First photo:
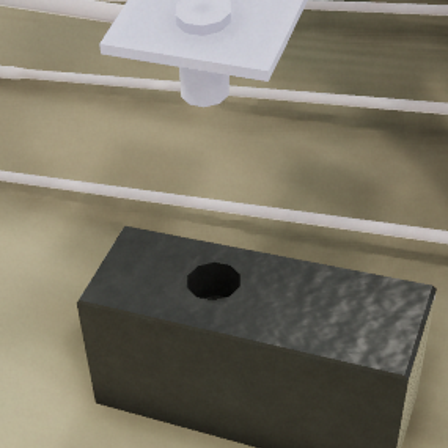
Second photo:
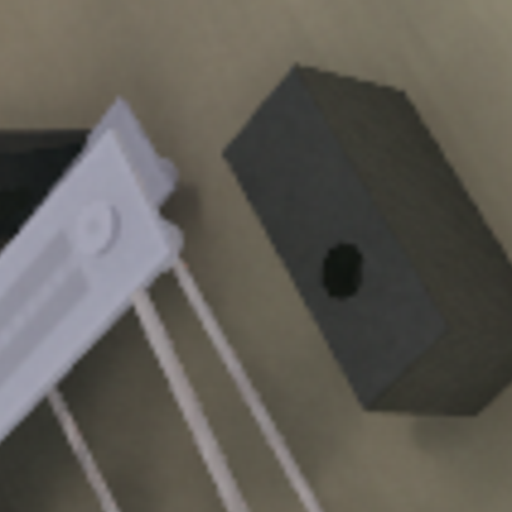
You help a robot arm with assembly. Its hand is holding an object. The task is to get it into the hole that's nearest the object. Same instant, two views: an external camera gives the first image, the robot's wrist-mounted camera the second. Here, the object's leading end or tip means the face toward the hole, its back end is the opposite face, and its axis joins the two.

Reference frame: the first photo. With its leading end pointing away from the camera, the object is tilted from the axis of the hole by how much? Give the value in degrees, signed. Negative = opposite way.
6
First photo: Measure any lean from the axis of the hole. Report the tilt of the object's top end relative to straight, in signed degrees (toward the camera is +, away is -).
+6°
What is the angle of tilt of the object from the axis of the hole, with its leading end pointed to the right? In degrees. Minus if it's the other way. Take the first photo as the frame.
-1
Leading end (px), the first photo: [205, 91]
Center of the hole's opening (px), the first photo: [213, 281]
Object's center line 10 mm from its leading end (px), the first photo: [203, 22]
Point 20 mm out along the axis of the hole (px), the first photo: [208, 174]
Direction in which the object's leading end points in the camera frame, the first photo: [0.13, 0.60, 0.79]
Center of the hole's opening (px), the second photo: [342, 271]
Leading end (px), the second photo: [164, 246]
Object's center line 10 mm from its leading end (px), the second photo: [105, 230]
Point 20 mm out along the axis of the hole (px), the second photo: [239, 258]
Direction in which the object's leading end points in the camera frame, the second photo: [0.67, 0.09, 0.73]
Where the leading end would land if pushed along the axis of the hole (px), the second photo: [343, 269]
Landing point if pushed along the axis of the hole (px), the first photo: [213, 282]
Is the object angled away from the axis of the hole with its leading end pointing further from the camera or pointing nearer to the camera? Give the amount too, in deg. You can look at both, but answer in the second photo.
Further, 1°
